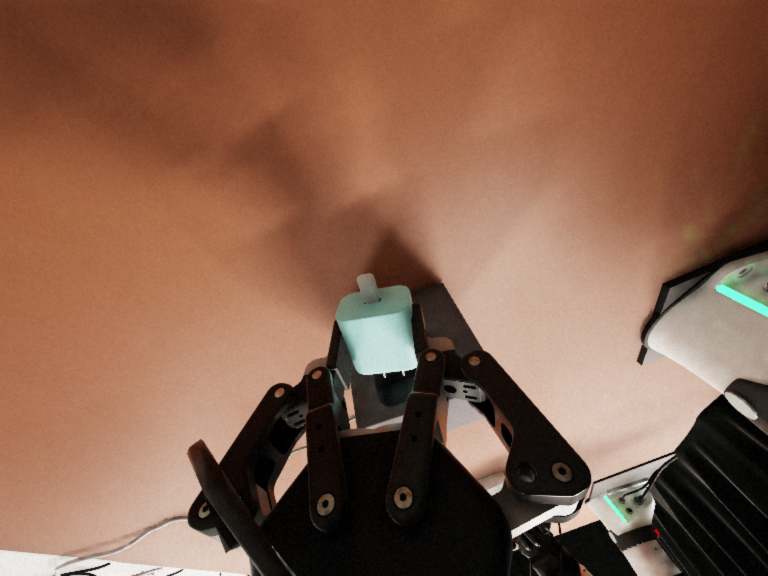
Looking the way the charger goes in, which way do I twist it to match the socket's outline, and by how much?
Counterclockwise, 15°

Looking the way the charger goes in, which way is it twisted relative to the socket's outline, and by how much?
Clockwise, 15°

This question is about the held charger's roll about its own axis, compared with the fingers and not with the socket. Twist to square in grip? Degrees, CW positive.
-3°

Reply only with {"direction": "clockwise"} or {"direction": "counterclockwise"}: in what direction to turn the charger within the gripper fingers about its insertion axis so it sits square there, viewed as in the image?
{"direction": "counterclockwise"}

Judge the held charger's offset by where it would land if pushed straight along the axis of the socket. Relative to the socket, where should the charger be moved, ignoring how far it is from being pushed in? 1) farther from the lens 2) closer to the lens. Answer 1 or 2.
1

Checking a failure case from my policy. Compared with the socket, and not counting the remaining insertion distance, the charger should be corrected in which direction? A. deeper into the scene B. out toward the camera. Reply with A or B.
A

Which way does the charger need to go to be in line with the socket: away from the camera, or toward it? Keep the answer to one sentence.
It needs to go away from the camera.

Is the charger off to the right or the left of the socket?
It's off to the left.

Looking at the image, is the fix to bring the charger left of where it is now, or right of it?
The fix is to bring it right.

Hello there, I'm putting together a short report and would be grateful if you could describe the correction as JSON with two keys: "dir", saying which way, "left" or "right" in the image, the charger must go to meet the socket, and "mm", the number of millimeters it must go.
{"dir": "right", "mm": 7.1}

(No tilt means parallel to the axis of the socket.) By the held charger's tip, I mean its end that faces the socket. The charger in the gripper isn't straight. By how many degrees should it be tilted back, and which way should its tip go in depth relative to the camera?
12°, tip away from the camera

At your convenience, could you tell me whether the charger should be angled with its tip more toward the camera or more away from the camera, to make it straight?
Away

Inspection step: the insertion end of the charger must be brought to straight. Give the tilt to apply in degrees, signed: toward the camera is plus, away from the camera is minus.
-12°
